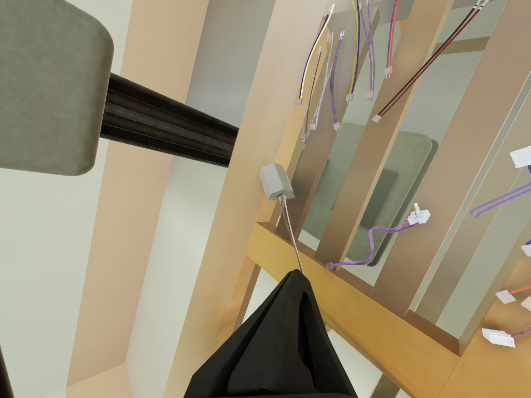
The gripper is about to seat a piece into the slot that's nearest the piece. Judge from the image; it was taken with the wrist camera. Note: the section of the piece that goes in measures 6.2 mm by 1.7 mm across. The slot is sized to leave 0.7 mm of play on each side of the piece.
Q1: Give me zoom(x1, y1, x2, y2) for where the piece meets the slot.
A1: zoom(240, 150, 340, 250)
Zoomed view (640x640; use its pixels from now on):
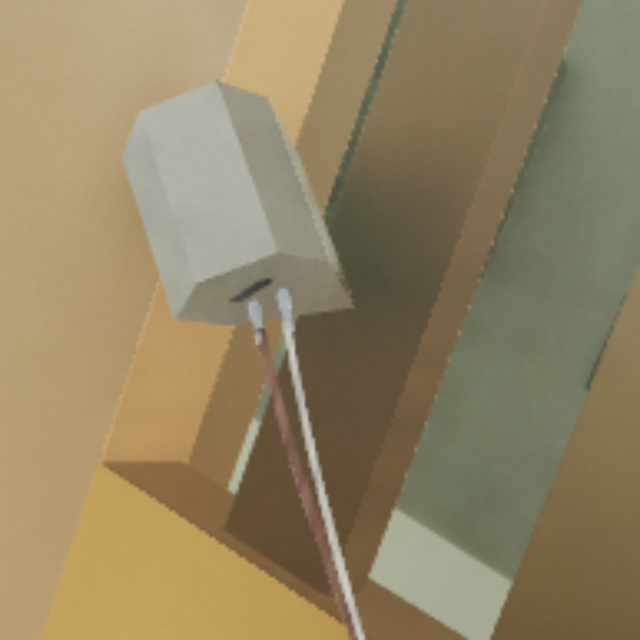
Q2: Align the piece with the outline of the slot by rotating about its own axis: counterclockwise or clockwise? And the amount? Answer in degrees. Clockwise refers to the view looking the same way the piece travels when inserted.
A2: Hard to tell from this view: probably between 7 degrees clockwise and 29 degrees counterclockwise. A closer look or another angle would help.
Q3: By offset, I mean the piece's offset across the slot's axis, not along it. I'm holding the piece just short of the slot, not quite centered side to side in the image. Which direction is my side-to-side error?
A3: Rightward.
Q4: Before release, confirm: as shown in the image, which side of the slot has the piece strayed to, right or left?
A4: Right
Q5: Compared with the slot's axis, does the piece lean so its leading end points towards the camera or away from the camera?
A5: Away
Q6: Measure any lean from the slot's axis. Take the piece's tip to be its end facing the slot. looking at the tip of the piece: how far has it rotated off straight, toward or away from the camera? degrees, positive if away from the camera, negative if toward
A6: +19°
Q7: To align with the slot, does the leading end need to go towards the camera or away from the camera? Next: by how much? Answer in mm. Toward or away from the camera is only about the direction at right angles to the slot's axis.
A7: Away, 5.7 mm
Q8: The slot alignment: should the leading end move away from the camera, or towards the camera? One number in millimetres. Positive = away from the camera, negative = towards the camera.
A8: +5.7
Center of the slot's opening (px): x=250, y=291
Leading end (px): x=267, y=295
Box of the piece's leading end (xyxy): [248, 285, 286, 306]
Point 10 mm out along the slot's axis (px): x=271, y=351
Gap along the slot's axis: 3.7 mm
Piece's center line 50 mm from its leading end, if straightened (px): x=386, y=635
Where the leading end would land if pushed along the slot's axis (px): x=259, y=273
